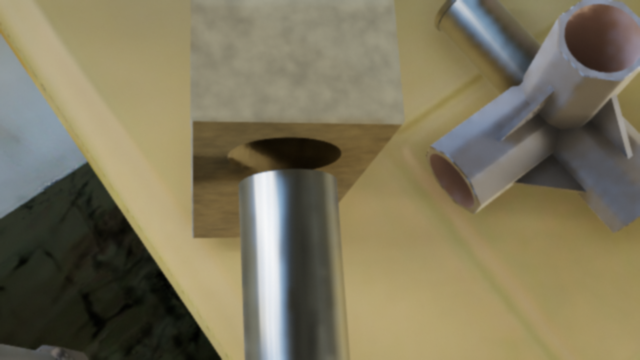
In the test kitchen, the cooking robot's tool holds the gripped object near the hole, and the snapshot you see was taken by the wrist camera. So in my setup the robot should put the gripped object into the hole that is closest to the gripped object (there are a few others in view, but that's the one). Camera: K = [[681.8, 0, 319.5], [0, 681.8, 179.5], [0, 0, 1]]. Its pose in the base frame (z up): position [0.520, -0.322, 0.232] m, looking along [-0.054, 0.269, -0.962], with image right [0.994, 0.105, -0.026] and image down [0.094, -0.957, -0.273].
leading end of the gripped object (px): [287, 182]
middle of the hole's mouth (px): [284, 156]
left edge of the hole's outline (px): [227, 158]
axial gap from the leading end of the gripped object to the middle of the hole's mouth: 4.8 mm
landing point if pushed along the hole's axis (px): [286, 161]
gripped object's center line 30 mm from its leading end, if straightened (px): [293, 320]
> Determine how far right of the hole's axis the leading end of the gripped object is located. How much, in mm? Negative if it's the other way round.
+0.5
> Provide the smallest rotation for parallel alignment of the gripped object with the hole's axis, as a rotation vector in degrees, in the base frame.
[0, 0, -1]
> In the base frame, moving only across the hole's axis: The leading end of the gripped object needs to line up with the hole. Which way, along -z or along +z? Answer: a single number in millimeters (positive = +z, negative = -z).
+3.7
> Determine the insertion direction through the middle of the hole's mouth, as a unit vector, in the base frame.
[-0.15, 0.99, 0.00]
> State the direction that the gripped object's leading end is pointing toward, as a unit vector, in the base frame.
[-0.17, 0.99, 0.00]
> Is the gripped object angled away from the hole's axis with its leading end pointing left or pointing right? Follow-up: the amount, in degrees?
left, 1°
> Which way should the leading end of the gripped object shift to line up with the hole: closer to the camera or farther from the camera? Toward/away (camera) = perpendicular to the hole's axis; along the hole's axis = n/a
closer
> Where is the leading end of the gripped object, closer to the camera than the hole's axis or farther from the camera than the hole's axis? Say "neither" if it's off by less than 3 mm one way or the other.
farther
